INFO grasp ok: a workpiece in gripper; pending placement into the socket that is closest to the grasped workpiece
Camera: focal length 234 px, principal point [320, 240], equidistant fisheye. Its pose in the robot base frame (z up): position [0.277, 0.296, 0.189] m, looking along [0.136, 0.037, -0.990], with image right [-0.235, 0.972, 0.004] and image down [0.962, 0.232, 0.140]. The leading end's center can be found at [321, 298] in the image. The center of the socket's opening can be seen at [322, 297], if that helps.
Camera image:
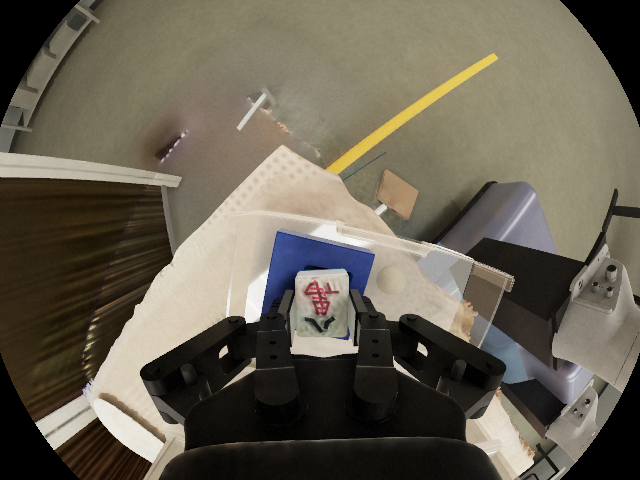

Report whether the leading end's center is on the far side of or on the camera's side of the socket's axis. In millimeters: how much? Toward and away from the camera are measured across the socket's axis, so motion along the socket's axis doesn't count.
0.0 mm
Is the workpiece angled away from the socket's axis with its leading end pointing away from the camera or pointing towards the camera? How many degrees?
away, 3.2 deg
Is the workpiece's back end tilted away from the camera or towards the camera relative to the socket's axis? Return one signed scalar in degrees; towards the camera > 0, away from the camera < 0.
3.2
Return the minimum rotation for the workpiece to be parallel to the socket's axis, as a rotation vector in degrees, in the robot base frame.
[-1, 3, 0]
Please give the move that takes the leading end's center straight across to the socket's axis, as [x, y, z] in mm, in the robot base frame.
[-0.1, 0.4, 0.0]
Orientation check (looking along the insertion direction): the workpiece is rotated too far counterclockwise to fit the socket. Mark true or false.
True
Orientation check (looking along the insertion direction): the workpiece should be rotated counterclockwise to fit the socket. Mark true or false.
False
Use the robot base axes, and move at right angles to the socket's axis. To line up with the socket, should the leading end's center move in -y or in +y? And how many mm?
+y, 0.4 mm
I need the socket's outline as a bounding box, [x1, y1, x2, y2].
[292, 262, 353, 328]
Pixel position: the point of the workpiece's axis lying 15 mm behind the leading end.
[321, 305]
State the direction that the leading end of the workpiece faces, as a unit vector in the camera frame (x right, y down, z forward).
[0.00, -0.09, 1.00]
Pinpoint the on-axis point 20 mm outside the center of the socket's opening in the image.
[322, 308]
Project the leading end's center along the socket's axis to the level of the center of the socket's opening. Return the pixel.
[321, 297]
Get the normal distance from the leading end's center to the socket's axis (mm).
0.4 mm
